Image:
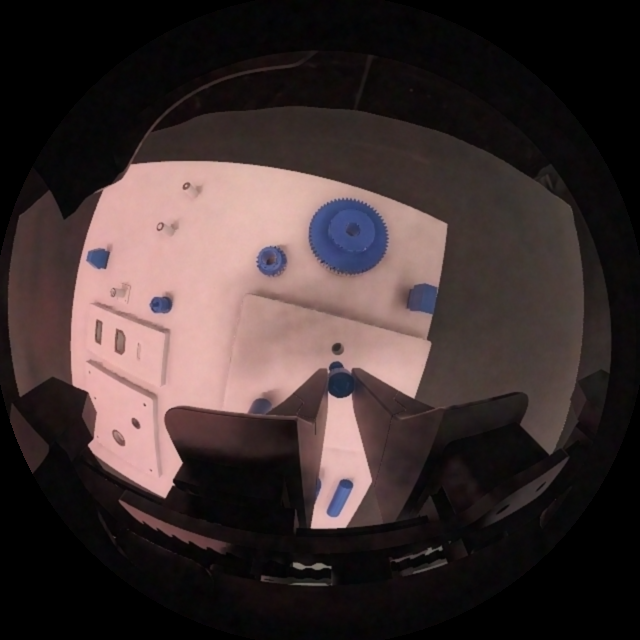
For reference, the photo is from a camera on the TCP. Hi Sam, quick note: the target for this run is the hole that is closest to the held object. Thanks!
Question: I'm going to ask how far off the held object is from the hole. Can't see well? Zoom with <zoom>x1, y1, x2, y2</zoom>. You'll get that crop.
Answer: <zoom>290, 310, 390, 410</zoom>
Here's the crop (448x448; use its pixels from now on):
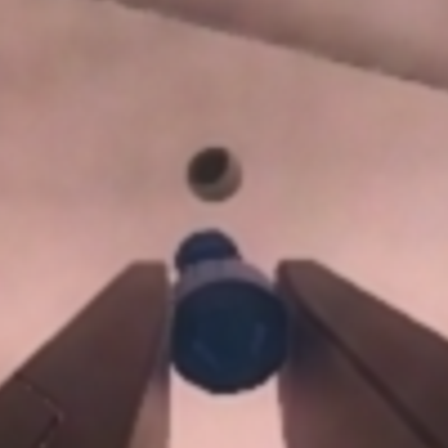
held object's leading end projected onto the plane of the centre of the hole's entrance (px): [176, 202]
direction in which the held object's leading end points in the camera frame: [-0.01, -0.08, 1.00]
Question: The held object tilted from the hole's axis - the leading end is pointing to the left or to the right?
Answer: right
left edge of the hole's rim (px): [186, 175]
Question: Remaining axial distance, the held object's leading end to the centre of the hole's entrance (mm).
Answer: Can't tell exactly when looking along the axis: roughly 20 to 37 mm. A look from the side would settle it.
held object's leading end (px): [206, 259]
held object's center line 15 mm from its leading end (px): [218, 297]
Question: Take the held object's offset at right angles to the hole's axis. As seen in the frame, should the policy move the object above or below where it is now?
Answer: Above
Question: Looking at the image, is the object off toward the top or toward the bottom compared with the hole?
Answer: It's off toward the bottom of the image.
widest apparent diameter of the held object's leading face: 65 px
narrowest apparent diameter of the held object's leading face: 61 px
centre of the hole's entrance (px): [214, 175]
